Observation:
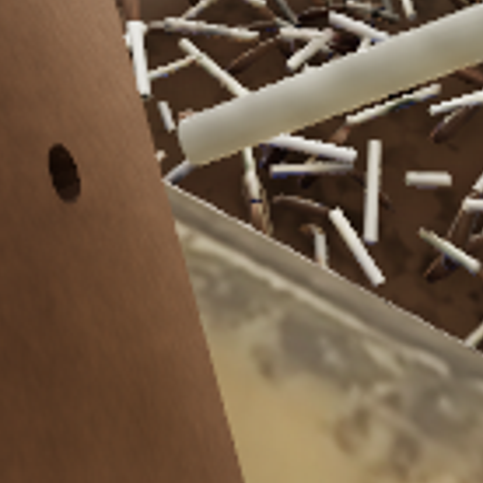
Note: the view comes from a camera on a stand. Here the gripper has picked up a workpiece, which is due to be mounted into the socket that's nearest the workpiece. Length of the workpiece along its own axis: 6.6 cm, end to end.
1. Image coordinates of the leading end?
(188, 143)

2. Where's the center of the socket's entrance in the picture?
(64, 173)

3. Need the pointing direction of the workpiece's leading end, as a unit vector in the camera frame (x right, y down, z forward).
[-0.88, 0.37, 0.28]

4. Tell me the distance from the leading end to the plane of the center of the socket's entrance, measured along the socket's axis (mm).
12.3

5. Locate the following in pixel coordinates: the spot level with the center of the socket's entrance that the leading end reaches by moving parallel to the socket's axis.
(77, 182)

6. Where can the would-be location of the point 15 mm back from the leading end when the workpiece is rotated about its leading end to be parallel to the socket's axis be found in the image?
(335, 92)

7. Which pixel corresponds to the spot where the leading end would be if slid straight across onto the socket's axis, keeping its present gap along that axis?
(177, 133)

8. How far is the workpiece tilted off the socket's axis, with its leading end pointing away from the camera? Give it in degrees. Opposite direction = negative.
2
